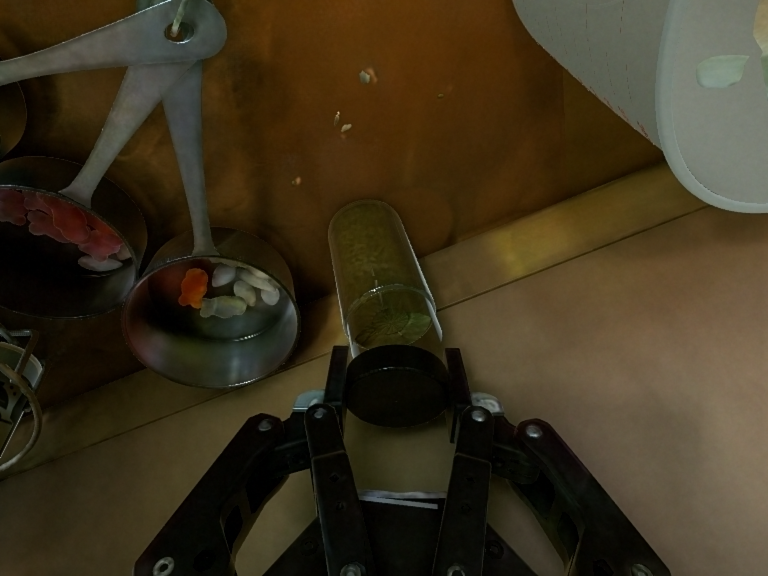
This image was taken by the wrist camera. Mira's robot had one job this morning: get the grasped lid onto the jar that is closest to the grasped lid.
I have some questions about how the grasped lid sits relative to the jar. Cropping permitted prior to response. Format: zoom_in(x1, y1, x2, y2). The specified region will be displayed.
zoom_in(280, 250, 480, 450)
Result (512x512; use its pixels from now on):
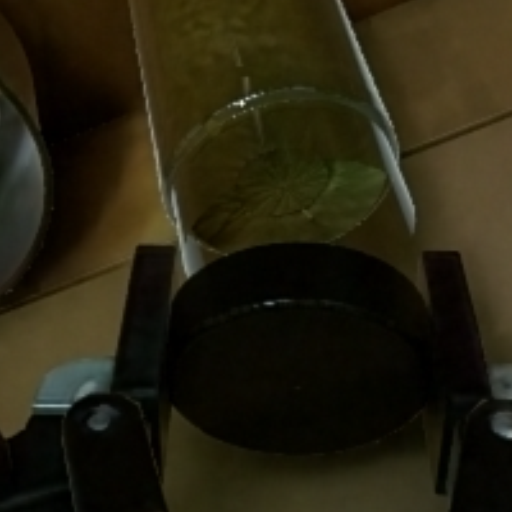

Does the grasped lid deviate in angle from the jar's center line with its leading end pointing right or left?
Right

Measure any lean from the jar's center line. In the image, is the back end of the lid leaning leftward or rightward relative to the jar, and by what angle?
Leftward, 11.6°

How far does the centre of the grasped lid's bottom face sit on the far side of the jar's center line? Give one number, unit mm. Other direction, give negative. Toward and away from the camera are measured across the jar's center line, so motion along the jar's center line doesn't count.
14

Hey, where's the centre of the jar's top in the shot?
(284, 188)

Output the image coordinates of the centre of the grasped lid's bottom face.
(297, 324)

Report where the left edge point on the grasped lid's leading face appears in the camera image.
(171, 338)

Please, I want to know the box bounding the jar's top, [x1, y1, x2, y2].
[181, 110, 386, 257]

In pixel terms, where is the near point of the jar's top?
(265, 115)

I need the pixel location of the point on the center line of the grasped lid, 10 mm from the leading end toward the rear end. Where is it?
(298, 374)

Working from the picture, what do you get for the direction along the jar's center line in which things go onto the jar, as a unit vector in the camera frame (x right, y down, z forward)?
[-0.19, -0.66, 0.72]

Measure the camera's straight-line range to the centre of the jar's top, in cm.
19.2 cm

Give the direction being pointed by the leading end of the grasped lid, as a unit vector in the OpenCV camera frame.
[0.01, -0.67, 0.74]

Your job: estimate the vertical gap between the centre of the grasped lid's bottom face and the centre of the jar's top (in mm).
19

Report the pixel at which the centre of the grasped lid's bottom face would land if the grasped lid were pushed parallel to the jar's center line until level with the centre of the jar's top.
(275, 241)
